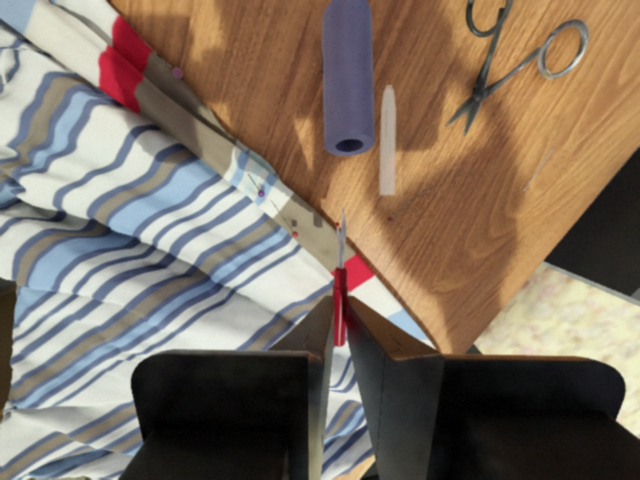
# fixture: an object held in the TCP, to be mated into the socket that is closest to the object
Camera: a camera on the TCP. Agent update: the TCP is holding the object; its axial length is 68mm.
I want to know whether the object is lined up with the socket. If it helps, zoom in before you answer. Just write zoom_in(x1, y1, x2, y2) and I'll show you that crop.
zoom_in(260, 110, 440, 290)
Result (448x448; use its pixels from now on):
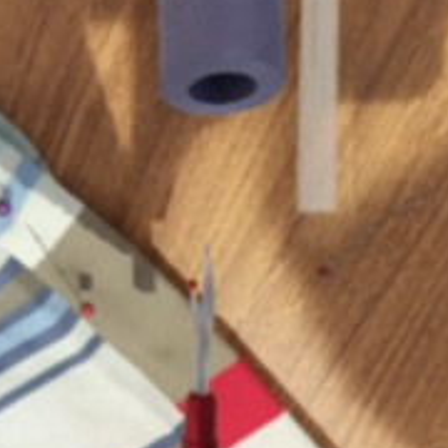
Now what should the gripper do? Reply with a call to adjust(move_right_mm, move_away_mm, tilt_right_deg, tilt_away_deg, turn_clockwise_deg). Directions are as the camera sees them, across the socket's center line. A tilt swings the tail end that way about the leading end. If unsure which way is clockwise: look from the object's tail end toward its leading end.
adjust(3.1, -1.7, 3, -14, 0)
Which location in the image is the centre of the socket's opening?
(221, 89)
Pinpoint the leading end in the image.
(206, 241)
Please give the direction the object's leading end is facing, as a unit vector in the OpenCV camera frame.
[0.01, -0.97, -0.23]
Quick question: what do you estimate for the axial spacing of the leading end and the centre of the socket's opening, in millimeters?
25.5 mm
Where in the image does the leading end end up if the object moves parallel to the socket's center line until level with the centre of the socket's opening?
(203, 95)
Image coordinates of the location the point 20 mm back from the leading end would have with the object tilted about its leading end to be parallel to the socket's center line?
(209, 357)
